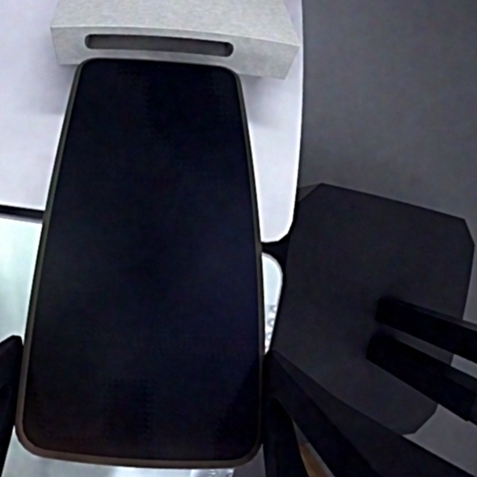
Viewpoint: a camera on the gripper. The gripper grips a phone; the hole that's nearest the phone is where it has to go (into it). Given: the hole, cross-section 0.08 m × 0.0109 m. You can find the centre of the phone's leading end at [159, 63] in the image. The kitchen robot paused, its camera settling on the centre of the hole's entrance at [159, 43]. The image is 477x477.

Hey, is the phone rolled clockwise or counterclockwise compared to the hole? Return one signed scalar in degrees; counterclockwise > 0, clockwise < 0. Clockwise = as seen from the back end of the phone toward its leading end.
0
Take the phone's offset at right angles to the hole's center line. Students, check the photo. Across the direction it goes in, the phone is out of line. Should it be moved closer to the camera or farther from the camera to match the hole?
Farther
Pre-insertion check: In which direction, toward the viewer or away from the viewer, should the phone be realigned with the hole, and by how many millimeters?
Away from the viewer, 7 mm
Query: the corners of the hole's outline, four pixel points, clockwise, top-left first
[83, 34], [235, 43], [231, 57], [85, 49]
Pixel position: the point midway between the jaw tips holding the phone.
[143, 361]
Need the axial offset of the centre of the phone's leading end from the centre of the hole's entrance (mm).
24 mm
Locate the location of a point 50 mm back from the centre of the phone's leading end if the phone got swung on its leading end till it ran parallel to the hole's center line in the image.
[158, 148]
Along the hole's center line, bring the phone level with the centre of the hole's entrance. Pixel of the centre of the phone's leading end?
[158, 33]
